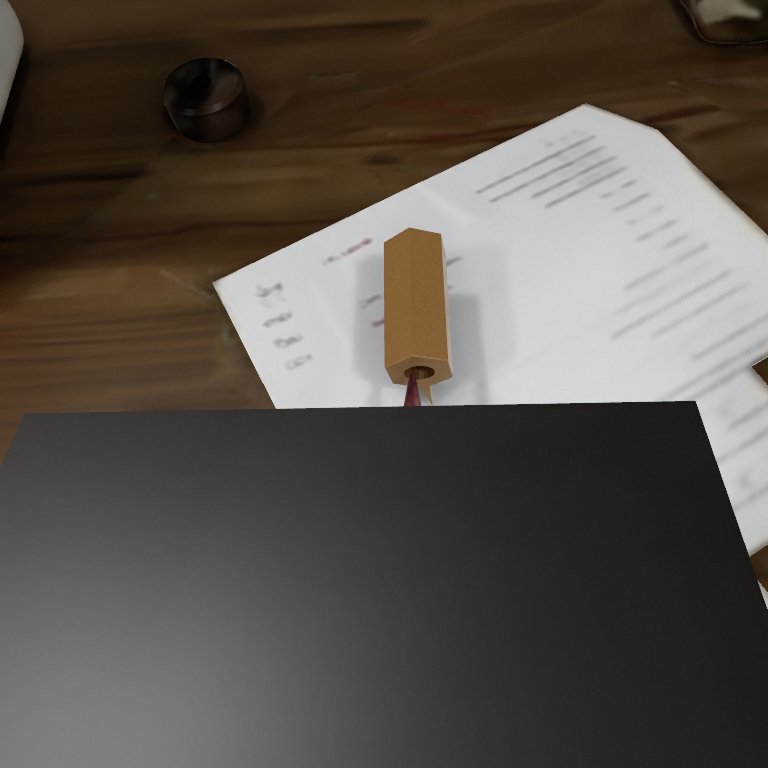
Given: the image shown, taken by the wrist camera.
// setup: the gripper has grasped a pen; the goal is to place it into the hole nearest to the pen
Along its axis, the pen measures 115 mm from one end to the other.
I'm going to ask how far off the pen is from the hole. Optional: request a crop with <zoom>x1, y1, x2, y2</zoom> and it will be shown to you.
<zoom>360, 320, 460, 420</zoom>
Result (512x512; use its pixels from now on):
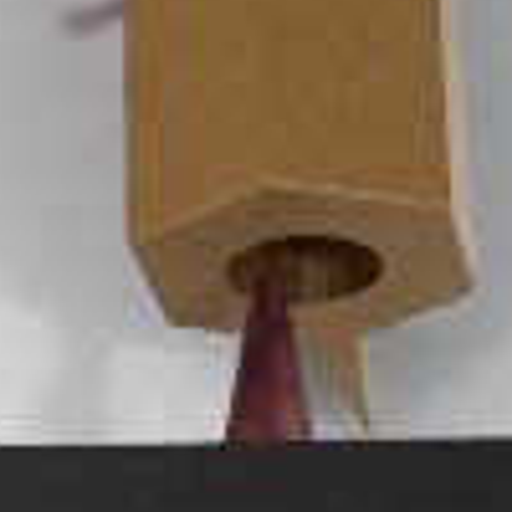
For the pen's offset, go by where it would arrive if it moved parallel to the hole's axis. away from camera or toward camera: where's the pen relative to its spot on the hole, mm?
toward camera, 4.4 mm
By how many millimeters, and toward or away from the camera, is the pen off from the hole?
4.4 mm toward the camera.
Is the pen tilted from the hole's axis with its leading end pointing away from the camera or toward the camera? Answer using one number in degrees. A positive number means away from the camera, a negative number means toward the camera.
5
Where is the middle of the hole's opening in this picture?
(303, 270)
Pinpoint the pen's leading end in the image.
(267, 275)
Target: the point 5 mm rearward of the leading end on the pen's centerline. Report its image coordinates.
(268, 342)
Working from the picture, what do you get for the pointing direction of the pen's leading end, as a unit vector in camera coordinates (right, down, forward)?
[0.02, -0.86, 0.51]
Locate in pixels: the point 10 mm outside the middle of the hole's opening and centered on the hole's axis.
(308, 409)
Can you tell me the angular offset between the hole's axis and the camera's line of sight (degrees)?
63
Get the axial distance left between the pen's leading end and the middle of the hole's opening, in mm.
2.5
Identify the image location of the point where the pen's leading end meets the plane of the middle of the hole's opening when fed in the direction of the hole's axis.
(266, 241)
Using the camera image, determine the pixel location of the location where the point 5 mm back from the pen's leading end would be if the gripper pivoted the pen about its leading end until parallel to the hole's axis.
(269, 345)
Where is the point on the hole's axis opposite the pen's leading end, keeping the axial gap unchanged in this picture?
(305, 304)
